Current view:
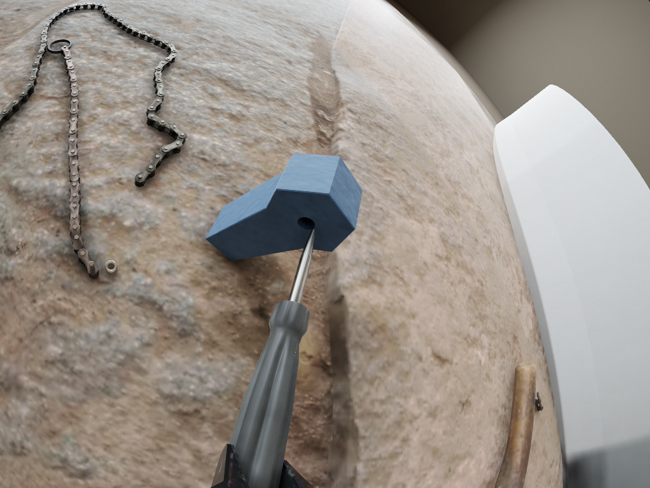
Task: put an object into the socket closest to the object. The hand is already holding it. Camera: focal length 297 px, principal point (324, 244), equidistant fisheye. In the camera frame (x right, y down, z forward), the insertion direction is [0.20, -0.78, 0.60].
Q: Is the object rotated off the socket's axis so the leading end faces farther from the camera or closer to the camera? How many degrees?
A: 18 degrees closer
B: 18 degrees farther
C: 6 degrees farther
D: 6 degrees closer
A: C
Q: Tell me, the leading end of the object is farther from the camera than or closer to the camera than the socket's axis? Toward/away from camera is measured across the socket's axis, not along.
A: Farther
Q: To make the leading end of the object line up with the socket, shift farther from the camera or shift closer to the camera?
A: Closer
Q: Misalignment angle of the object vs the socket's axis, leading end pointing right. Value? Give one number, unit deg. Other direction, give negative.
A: -1
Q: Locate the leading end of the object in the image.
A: (313, 230)
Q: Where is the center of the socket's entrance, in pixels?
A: (306, 223)
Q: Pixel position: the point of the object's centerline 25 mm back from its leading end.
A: (304, 264)
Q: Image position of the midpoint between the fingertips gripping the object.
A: (252, 455)
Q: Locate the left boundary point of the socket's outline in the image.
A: (297, 220)
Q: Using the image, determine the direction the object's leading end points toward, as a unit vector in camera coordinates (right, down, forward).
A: [0.16, -0.71, 0.68]
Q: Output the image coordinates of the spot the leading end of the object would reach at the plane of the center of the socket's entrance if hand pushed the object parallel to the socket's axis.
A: (314, 228)
